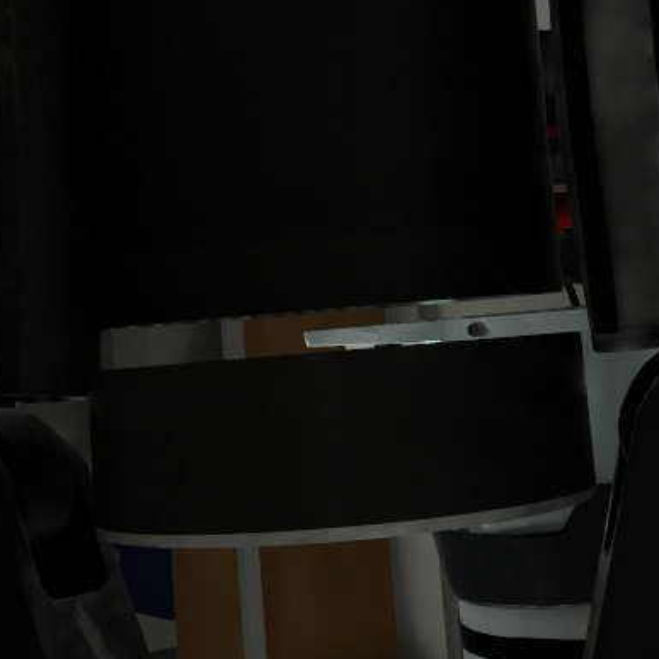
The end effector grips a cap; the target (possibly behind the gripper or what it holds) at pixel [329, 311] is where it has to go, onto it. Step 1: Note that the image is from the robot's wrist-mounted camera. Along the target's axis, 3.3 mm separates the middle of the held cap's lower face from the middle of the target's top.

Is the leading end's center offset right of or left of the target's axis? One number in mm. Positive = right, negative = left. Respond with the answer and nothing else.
0.2
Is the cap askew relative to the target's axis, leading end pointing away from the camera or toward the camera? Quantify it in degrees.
away, 1°
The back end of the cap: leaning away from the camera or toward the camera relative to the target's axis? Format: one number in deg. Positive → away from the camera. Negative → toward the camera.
-1
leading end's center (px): (334, 351)
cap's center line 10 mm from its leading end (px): (344, 474)
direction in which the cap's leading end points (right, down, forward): [-0.08, -0.99, 0.15]
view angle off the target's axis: 89°
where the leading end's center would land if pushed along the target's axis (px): (331, 310)
